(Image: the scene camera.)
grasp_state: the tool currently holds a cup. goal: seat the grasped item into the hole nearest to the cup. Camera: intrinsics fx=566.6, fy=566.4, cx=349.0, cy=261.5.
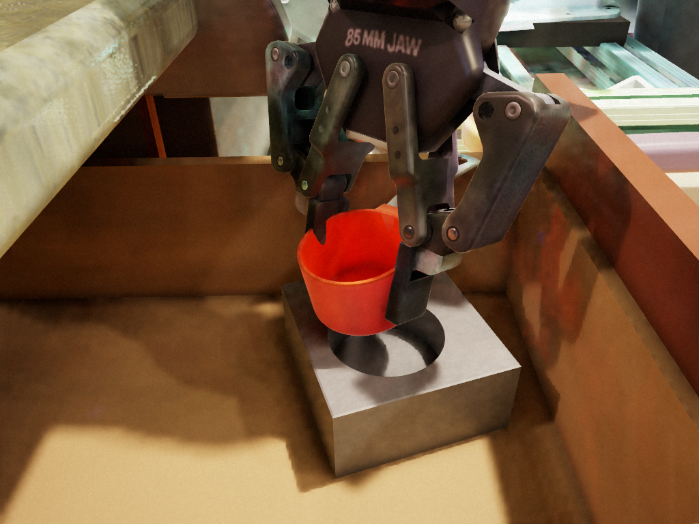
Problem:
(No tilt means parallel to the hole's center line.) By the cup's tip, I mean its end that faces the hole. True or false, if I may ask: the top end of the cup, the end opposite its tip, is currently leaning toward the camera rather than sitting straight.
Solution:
True
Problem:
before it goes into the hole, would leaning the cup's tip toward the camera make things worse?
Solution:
no
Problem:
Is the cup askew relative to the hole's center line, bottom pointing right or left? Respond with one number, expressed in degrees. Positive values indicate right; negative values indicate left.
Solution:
8
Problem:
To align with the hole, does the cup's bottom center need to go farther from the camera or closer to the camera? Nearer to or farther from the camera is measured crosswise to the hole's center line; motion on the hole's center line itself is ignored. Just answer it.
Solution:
Closer
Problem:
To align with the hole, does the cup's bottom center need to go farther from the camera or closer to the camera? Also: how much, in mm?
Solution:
Closer, 12.9 mm
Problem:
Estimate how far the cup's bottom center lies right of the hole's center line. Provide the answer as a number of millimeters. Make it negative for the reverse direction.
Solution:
-9.5
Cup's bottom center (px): [366, 300]
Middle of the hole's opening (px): [386, 333]
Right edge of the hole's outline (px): [444, 334]
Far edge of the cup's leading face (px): [367, 267]
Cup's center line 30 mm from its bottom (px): [357, 252]
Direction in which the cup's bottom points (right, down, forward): [0.16, 0.75, 0.64]
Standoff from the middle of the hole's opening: 9.6 mm
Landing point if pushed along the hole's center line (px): [366, 315]
